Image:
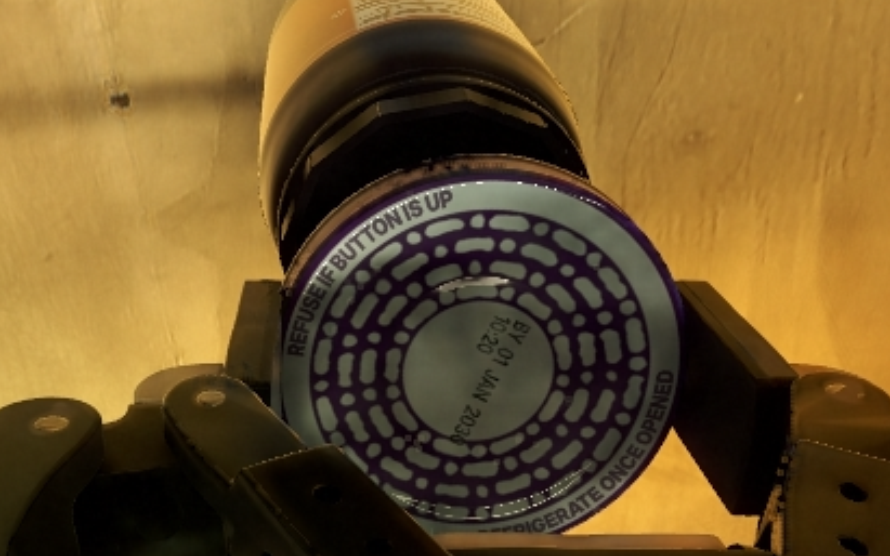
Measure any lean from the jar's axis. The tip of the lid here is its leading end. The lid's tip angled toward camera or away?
away
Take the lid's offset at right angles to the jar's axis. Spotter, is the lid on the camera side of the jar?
No
